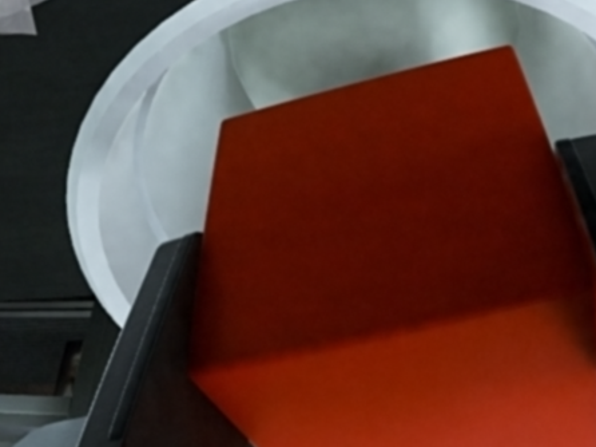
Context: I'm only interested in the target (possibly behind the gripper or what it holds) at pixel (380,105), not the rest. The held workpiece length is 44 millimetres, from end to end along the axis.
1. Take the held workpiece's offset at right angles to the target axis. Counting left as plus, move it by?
1.9 mm
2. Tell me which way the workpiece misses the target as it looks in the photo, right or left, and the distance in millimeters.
Right, 1.9 millimeters
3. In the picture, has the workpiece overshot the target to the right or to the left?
It has overshot to the right.
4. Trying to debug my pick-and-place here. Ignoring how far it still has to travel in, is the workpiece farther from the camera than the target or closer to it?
Closer
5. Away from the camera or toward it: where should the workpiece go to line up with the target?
Away from it
